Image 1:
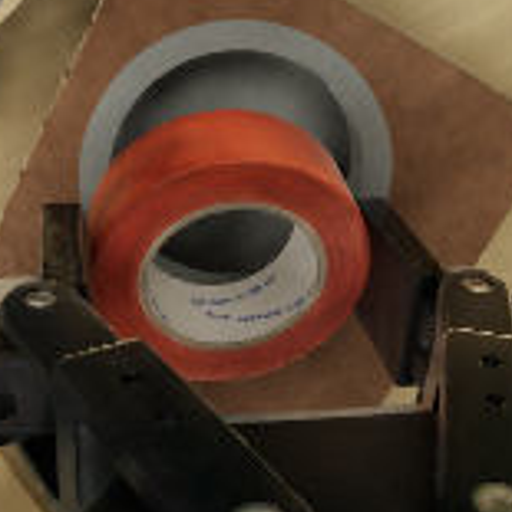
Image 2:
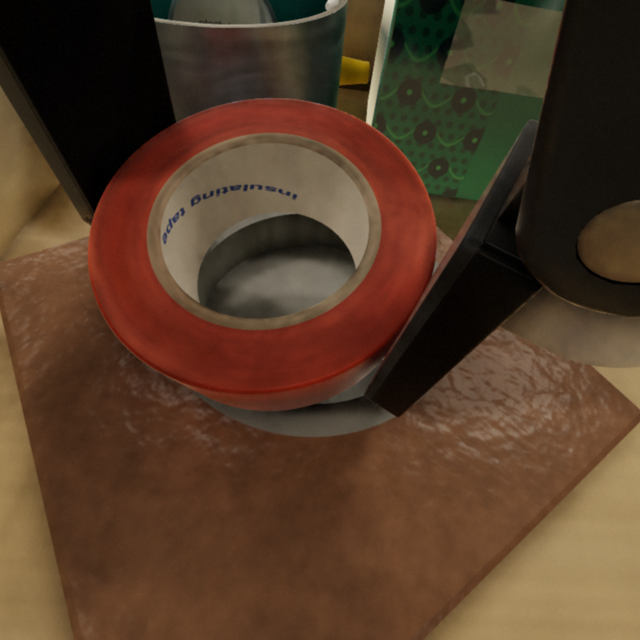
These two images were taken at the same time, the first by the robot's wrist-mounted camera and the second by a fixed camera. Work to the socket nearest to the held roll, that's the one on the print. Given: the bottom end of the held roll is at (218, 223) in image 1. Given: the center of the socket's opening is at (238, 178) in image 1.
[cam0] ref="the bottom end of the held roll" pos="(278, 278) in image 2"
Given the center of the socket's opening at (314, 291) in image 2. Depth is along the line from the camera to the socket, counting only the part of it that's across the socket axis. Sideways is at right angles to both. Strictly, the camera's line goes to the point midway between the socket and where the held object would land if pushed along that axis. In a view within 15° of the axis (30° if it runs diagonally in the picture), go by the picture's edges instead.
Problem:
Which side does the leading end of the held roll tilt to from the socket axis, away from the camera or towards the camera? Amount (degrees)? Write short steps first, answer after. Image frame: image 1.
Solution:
Leading end at (218, 223)
10 mm back along its center line: (226, 253)
If it were straight, that would be at (223, 242)
The difference has a component of 11.6 px away from the camera
At about 4.71 px/mm, that's 11.6 / 4.71 = 2.5 mm
Its rear end leans asin(2.5 / 10) = 14° that way, so its leading end points towards the camera
Final answer: 14 degrees towards

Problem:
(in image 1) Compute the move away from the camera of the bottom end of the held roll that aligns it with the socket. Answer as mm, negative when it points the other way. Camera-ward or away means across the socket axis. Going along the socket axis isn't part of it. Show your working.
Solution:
Image 1: leading end at (218, 223), socket at (238, 178)
Image 2: leading end at (278, 278), socket at (314, 291)
Let g be the gap along the axis, d the offset away from image 1's camera, and s the offset to the right in image 1
s ≈ -7.0 mm
In image 1 it looks 7.1 mm out along the axis: 0.34 g + 0.94 d + 0.05 s = 7.1
In image 2 it looks 1.9 mm out along the axis: 0.63 g - 0.77 d - 0.1 s = 1.9
Solving: g = 8.0 mm, d = 5.0 mm
Final answer: -5.0
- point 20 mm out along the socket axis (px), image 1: (252, 211)
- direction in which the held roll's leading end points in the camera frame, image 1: [-0.02, -0.61, 0.79]
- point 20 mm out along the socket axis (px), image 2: (321, 223)
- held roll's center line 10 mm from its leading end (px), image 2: (271, 252)
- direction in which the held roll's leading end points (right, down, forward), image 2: [-0.02, 0.34, 0.94]
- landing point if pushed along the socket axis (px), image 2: (278, 302)
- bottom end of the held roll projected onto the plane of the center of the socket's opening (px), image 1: (214, 209)
